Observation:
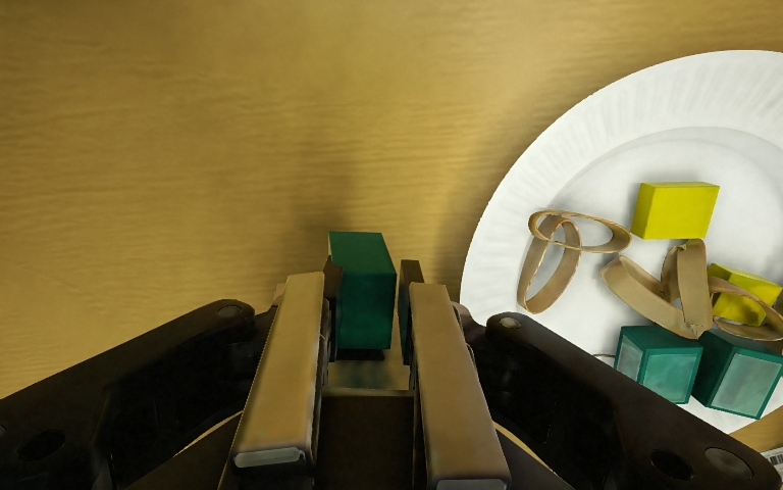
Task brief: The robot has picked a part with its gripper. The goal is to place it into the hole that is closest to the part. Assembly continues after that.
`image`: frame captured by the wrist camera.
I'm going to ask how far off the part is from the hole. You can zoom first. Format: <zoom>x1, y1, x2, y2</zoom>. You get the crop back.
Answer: <zoom>270, 200, 460, 390</zoom>
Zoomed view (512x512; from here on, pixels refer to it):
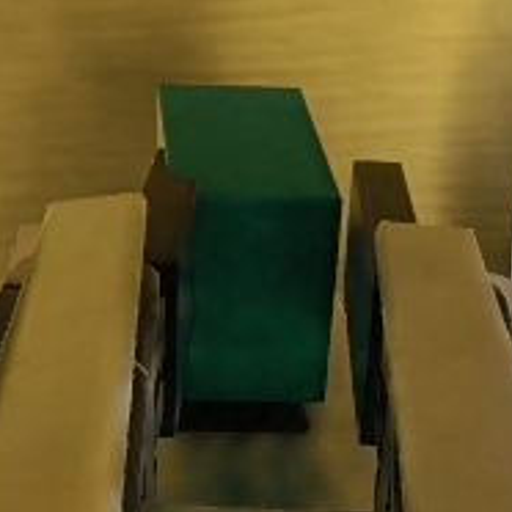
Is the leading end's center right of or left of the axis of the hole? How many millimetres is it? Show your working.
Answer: Leading end at x=235, y=331, hole at x=206, y=360
Gap along the axis ≈ 5.4 mm
Pushed straight in, it lands at x=235, y=362
Its miss has a component of 29.2 px right
Scale that way ≈ 6.51 px/mm
Offset = 29.2 / 6.51 = 4.5 mm
Answer: Right, 4.5 mm
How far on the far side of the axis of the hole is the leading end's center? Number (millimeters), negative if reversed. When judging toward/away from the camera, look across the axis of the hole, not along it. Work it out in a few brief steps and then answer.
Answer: Leading end at x=235, y=331, hole at x=206, y=360
Gap along the axis ≈ 5.4 mm
Pushed straight in, it lands at x=235, y=362
Its miss has a component of 1.7 px towards the camera
Scale that way ≈ 3.58 px/mm
Offset = 1.7 / 3.58 = 0.5 mm
Answer: -0.5
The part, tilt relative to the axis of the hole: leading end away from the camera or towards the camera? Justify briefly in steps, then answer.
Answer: Leading end at x=235, y=331
30 mm back along its center line: x=235, y=164
If it were straight, that would be at x=239, y=148
The difference has a component of 13.3 px towards the camera
At about 2.64 px/mm, that's 13.3 / 2.64 = 5.0 mm
Its rear end leans asin(5.0 / 30) = 10° that way, so its leading end points away from the camera
Answer: Away
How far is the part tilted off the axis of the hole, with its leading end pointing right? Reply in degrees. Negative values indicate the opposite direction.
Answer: 1
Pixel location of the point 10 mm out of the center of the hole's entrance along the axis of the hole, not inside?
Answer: x=206, y=303
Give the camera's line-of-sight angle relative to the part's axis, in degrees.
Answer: 49°
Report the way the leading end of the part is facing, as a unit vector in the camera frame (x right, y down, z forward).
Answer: [-0.04, 0.87, 0.49]
